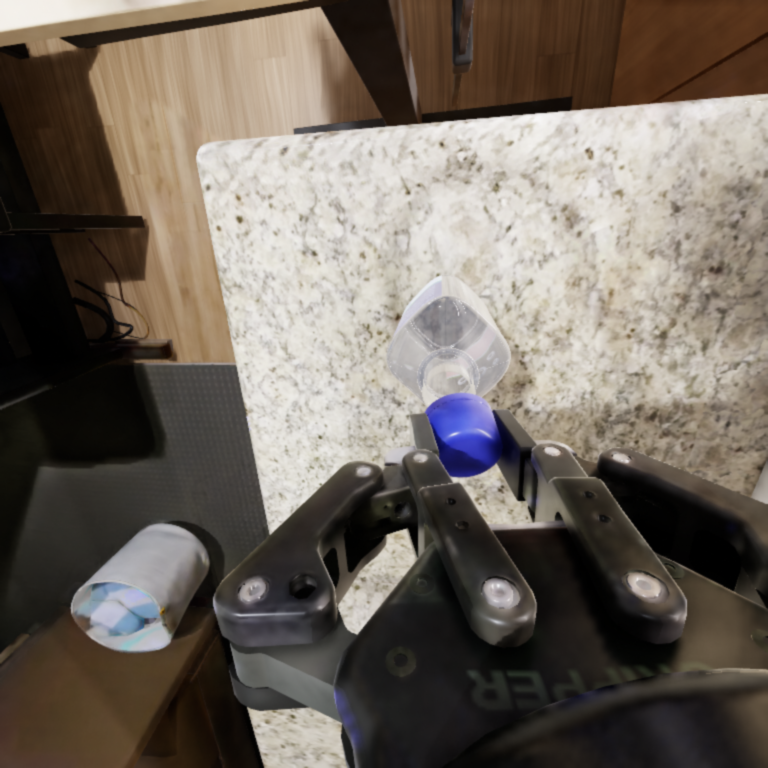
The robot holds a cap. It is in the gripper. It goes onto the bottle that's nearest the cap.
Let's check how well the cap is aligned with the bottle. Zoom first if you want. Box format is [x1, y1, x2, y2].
[370, 330, 530, 490]
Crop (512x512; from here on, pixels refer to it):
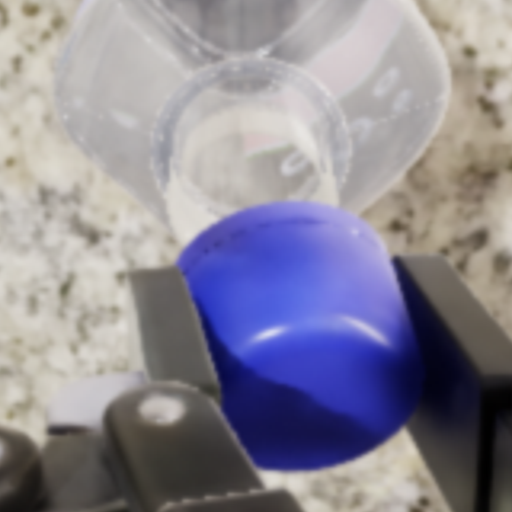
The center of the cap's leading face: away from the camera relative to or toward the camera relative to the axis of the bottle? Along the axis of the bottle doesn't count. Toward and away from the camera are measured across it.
away
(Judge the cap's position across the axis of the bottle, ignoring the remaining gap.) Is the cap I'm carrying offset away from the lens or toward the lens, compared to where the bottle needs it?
It's offset away from the lens.
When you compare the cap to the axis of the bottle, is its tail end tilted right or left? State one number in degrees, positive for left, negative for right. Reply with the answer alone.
-7.0
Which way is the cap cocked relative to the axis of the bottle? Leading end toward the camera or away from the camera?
toward
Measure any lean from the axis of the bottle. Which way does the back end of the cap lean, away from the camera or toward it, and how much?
Away from the camera, 18.7 degrees.
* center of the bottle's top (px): (251, 202)
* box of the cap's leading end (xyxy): [167, 199, 389, 358]
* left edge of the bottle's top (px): (166, 207)
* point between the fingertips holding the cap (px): (280, 322)
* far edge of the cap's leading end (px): (277, 357)
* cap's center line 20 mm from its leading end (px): (305, 396)
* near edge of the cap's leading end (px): (277, 200)
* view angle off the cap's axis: 46.1°
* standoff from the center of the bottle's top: 16.7 mm
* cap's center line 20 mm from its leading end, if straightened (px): (283, 357)
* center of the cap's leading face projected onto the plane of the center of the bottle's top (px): (273, 232)
